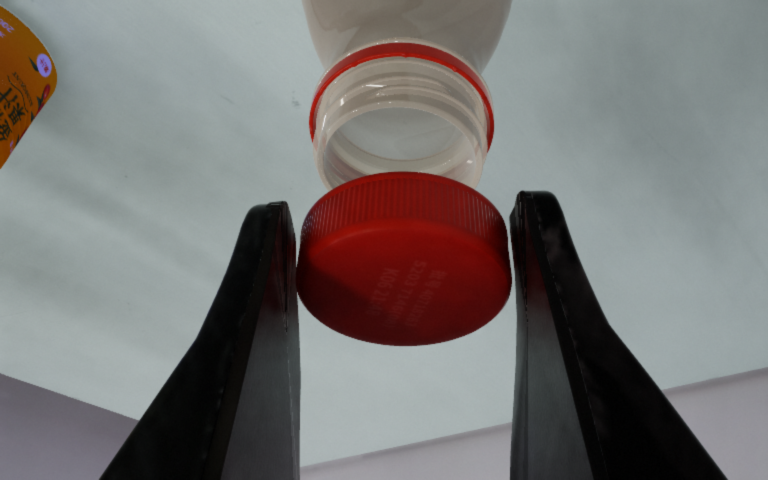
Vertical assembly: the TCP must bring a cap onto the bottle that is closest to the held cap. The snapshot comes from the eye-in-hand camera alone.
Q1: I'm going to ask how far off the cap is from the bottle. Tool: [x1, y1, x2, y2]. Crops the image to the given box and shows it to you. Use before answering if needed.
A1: [250, 10, 560, 320]
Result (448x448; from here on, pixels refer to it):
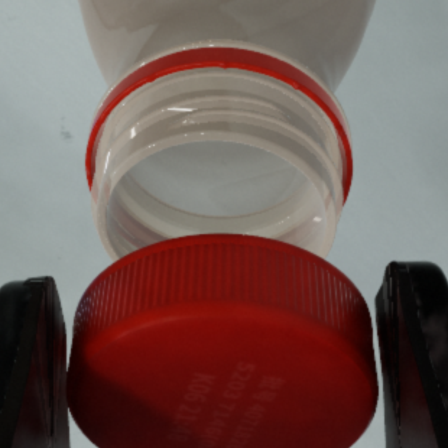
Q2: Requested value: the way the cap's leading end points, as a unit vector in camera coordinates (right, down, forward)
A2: [0.03, -0.77, 0.64]
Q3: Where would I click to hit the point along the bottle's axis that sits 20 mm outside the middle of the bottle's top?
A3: (209, 341)
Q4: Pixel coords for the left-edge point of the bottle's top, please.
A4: (94, 225)
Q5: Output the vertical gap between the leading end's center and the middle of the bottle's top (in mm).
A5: 15.5 mm
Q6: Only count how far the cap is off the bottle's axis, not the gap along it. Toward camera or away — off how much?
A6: 5.6 mm away from the camera.
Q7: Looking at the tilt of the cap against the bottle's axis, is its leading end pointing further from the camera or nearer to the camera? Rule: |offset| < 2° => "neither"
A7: neither
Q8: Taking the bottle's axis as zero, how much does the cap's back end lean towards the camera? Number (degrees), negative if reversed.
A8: 1
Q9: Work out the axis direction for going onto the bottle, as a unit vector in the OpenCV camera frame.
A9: [0.05, -0.78, 0.62]
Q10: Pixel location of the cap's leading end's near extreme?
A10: (227, 232)
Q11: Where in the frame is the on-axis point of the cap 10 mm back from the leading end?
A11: (220, 401)
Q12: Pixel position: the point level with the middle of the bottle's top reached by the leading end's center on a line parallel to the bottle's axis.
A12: (224, 258)
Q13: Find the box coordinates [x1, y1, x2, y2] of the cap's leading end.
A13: [73, 232, 371, 421]
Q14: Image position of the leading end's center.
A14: (221, 340)
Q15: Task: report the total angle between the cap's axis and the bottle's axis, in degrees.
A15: 2°
